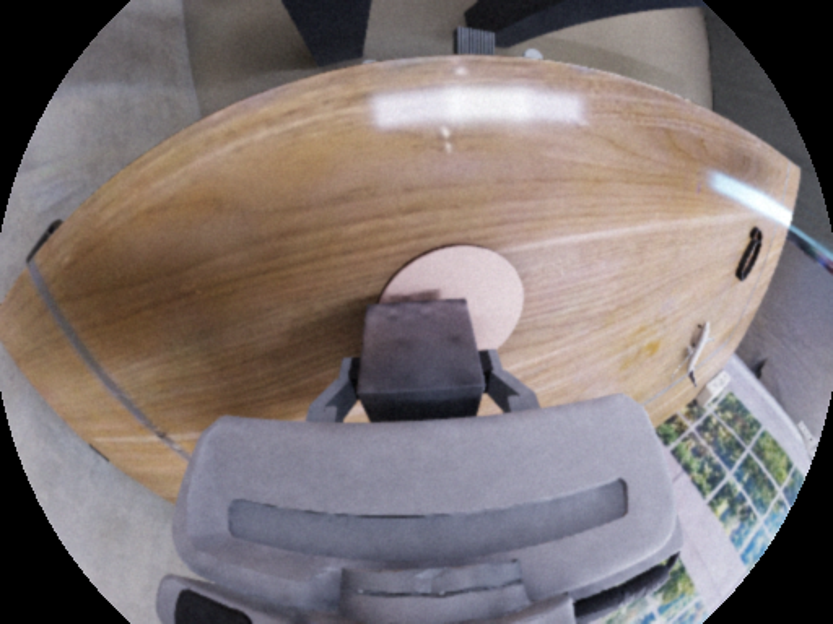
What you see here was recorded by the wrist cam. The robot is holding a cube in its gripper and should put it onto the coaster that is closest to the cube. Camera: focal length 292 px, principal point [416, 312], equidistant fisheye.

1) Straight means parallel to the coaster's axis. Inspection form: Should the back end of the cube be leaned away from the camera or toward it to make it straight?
The back end should be leaned 5° toward the camera.
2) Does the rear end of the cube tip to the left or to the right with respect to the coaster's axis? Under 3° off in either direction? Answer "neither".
left
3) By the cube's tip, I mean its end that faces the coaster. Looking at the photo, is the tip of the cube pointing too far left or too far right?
It's pointing too far right.
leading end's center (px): [418, 334]
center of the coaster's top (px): [453, 319]
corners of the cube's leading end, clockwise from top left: [365, 303], [466, 296], [460, 359], [380, 364]
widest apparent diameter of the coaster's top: 156 px
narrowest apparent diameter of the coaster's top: 120 px
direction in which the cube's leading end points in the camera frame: [-0.04, -0.70, 0.71]
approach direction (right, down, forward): [-0.20, -0.57, 0.80]
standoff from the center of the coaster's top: 0.84 cm
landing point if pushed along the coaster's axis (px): [415, 326]
